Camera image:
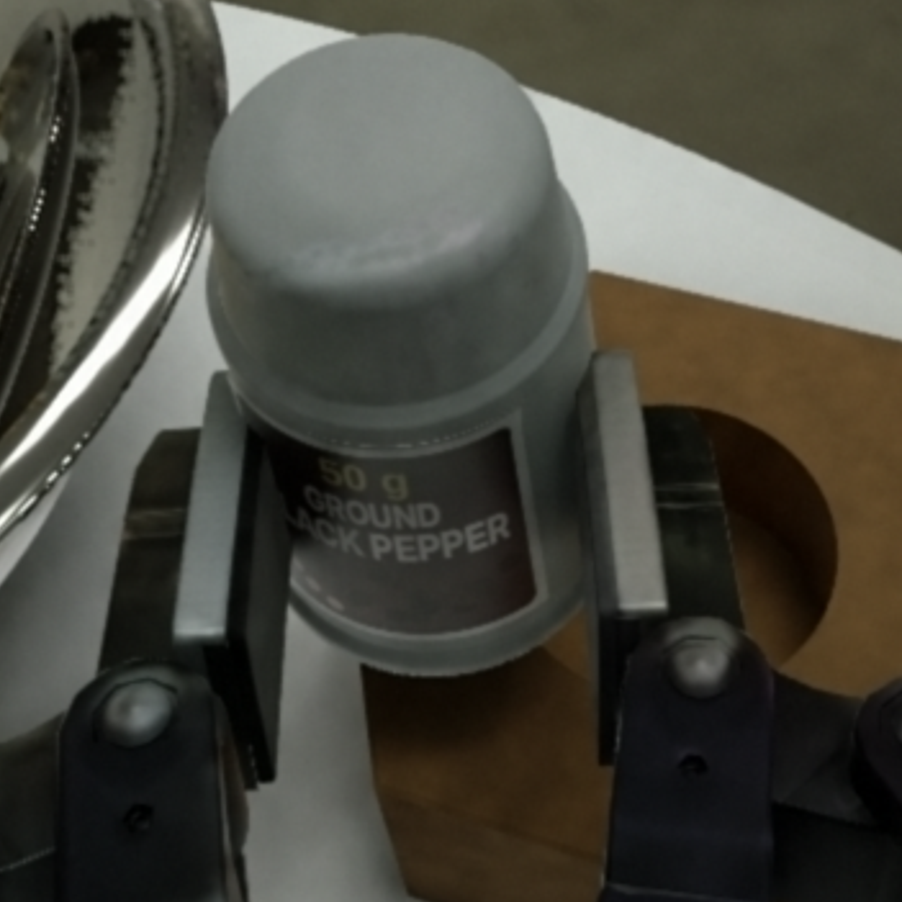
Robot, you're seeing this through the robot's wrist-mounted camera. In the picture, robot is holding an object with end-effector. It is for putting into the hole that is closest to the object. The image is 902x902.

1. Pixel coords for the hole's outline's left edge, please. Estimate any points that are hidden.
(503, 557)

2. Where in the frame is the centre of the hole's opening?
(669, 541)

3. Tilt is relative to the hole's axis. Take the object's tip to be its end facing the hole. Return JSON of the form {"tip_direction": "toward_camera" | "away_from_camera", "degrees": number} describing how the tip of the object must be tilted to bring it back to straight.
{"tip_direction": "toward_camera", "degrees": 5}

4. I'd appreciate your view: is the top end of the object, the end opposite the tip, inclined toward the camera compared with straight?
Yes

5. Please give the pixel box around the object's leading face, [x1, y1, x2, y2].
[264, 350, 622, 679]

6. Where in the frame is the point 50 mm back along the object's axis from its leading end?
(400, 268)

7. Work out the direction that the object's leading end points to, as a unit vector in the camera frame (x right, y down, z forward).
[0.03, 0.63, 0.78]

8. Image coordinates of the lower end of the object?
(443, 503)

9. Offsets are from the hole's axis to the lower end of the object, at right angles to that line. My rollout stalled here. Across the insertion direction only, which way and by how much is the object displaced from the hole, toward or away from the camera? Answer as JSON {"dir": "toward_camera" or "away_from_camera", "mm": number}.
{"dir": "toward_camera", "mm": 6}

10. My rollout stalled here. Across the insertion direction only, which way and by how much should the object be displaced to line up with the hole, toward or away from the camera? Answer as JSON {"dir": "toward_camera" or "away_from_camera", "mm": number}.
{"dir": "away_from_camera", "mm": 6}

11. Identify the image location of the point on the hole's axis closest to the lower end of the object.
(669, 444)

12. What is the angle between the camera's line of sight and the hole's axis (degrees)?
30°

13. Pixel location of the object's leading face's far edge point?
(437, 351)

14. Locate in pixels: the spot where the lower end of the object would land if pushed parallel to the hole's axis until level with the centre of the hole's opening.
(460, 598)
